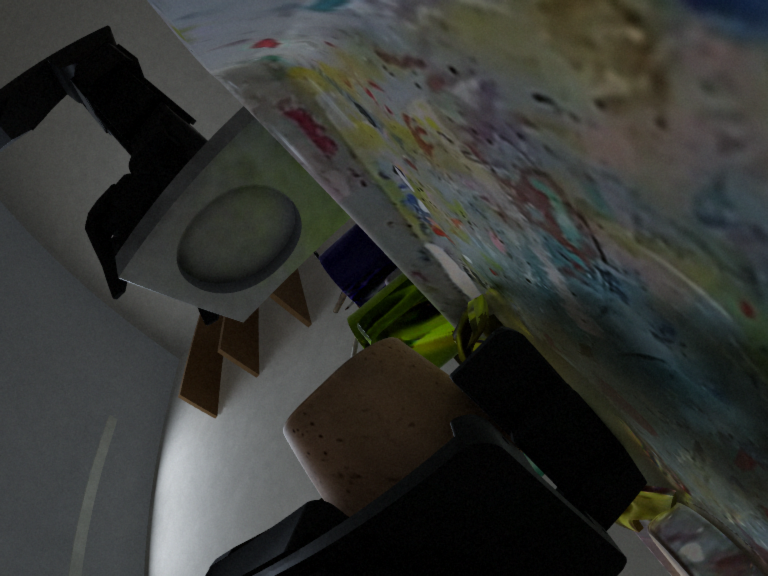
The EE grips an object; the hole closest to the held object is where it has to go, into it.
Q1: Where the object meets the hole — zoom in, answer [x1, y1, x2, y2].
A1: [0, 60, 450, 510]
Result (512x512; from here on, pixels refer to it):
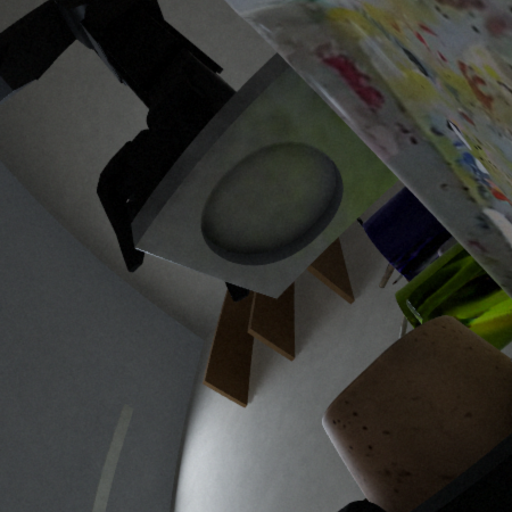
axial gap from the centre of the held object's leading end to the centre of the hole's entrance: 107.0 mm
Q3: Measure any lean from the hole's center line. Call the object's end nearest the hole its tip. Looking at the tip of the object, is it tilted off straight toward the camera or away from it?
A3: Toward
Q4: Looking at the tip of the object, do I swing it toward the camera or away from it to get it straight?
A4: Away
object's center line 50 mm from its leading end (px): (464, 451)
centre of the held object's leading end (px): (388, 370)
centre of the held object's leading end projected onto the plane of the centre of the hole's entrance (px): (290, 220)
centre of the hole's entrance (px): (275, 210)
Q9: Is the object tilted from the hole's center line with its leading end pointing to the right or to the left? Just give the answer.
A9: left
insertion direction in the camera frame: [-0.60, -0.68, 0.42]
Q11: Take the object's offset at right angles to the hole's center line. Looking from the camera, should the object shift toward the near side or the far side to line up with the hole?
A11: Near side
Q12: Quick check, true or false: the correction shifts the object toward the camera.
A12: True
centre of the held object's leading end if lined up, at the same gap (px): (375, 367)
